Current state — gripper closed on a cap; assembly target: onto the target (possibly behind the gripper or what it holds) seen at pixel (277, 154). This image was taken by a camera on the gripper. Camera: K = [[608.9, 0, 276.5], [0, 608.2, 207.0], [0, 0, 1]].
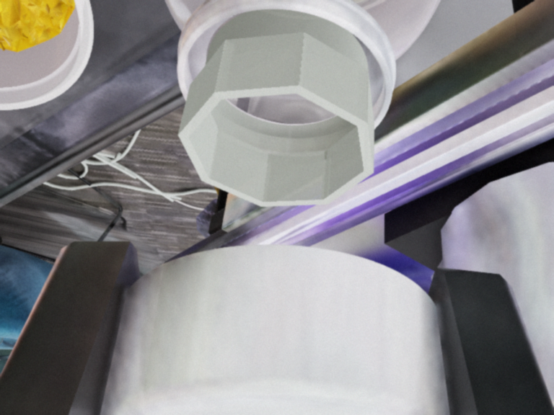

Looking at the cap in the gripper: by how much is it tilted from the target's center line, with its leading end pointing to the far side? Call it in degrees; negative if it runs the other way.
4.0
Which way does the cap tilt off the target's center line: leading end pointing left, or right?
Left
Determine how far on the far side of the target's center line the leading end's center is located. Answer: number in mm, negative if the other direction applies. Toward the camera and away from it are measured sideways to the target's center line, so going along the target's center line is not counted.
-7
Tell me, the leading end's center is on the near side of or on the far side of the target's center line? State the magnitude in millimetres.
Near side, 7 mm
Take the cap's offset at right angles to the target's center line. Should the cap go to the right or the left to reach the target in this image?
The left
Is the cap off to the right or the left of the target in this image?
The right
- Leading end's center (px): (279, 330)
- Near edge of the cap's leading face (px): (291, 243)
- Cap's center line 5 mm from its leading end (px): (277, 373)
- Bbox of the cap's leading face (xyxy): [119, 242, 439, 387]
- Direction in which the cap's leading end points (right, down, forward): [0.03, -0.80, 0.60]
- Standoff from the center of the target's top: 30 mm
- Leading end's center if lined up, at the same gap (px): (252, 349)
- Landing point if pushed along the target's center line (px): (300, 125)
